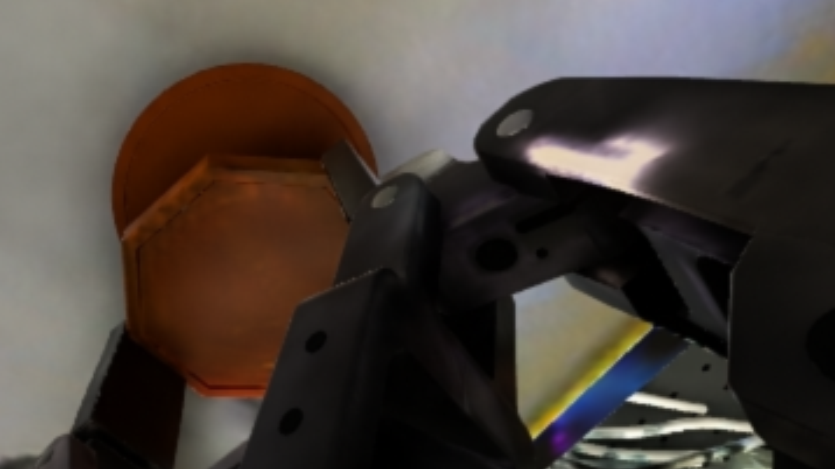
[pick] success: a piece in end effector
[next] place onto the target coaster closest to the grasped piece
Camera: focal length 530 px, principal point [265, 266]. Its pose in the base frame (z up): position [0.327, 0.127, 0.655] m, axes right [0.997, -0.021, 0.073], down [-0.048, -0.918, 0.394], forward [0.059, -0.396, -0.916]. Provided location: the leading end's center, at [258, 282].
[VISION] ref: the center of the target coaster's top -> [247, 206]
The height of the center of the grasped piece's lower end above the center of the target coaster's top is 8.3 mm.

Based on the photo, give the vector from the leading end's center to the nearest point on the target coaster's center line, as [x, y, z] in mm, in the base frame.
[-1.9, 17.0, 0.0]
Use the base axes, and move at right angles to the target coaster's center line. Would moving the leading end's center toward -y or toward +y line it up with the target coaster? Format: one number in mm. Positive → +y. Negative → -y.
17
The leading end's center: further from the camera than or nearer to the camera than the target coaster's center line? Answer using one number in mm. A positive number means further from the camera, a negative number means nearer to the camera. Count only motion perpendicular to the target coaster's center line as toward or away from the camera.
17
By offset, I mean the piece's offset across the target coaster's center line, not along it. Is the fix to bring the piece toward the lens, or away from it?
Toward the lens, 17 mm.
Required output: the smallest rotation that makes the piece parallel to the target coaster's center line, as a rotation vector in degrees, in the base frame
[-7, -1, 0]
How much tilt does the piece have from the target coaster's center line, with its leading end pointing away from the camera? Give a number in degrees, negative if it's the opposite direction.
-7
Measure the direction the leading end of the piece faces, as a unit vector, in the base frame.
[-0.01, 0.12, -0.99]
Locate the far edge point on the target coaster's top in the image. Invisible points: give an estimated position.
[264, 323]
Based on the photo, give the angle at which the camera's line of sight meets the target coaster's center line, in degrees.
17
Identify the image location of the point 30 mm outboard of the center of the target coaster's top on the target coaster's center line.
[253, 250]
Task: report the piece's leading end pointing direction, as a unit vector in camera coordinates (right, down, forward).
[-0.08, -0.50, 0.86]
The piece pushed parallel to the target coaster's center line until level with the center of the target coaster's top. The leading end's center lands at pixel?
[256, 268]
